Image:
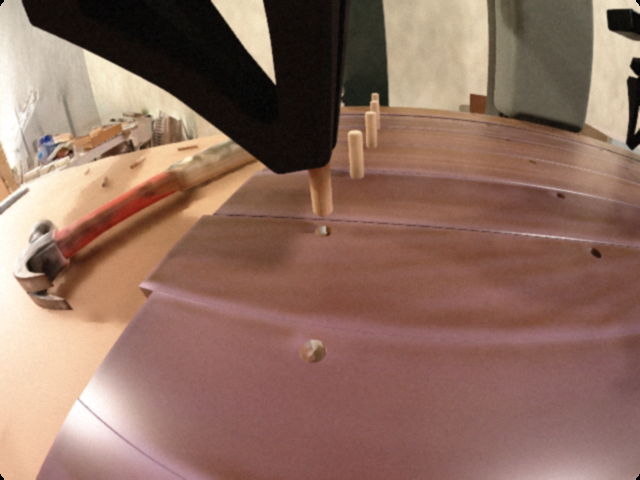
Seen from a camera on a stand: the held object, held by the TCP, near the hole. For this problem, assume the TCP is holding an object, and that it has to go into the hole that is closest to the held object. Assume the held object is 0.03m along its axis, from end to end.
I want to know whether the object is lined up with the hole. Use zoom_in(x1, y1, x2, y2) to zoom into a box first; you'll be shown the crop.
zoom_in(280, 130, 410, 260)
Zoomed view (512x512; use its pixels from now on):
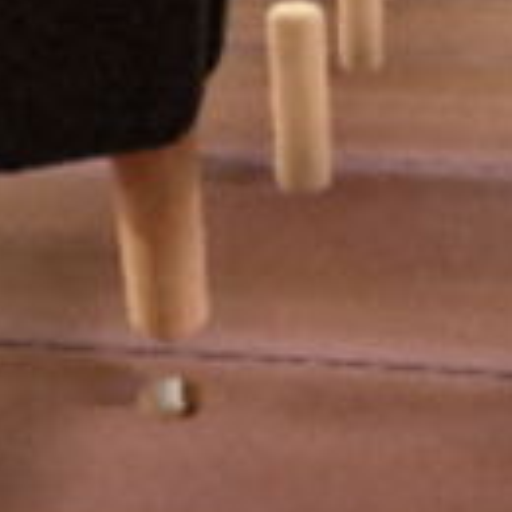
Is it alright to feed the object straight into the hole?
Not yet. Swing the object's upper end 11.4 degrees away from the viewer, pivoting on its leading end. Then slide it straight in.
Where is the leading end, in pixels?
[169, 319]
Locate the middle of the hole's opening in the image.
[172, 399]
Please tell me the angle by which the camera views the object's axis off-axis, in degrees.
47.5 degrees
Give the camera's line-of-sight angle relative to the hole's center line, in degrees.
54.6 degrees
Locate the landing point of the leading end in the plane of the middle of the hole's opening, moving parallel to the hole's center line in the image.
[178, 401]
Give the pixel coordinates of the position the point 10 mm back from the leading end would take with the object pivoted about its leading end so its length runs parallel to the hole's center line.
[155, 194]
